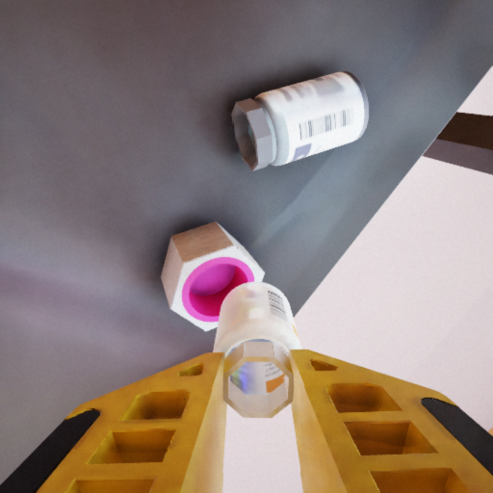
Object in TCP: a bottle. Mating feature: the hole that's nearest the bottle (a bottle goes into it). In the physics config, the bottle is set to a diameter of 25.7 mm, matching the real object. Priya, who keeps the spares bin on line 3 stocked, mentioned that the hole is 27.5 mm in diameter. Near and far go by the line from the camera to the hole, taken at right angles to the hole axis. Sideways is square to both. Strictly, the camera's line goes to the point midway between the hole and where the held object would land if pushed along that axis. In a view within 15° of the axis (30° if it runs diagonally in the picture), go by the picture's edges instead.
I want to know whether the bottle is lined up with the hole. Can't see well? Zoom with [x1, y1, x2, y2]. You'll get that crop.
[130, 150, 390, 410]
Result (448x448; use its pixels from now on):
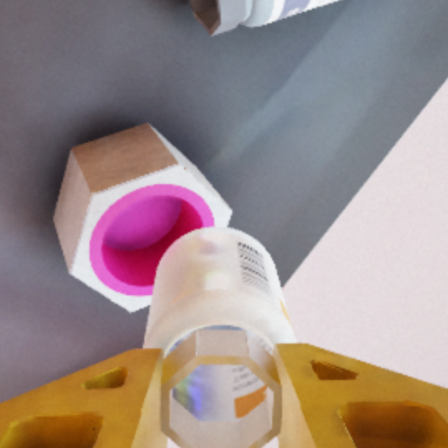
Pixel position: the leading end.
(216, 281)
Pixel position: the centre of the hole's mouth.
(154, 242)
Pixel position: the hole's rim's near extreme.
(130, 204)
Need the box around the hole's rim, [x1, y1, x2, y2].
[101, 195, 203, 286]
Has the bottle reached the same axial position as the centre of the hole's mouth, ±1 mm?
no
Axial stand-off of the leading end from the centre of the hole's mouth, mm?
30.8 mm
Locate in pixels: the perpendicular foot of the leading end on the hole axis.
(195, 317)
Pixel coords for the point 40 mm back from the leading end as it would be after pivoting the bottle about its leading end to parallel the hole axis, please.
(312, 431)
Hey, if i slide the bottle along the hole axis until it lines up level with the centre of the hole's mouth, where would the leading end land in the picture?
(170, 210)
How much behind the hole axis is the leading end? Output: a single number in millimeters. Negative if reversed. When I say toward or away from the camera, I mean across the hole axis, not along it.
-5.9
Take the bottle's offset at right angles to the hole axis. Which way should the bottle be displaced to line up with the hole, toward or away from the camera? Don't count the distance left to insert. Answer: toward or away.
away
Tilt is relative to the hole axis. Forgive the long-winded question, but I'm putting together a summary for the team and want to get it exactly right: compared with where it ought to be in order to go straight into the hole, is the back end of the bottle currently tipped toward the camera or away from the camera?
Toward
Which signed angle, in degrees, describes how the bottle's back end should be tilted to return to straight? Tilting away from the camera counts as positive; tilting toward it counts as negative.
+20°
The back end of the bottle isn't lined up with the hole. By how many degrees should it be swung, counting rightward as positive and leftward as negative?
+14°
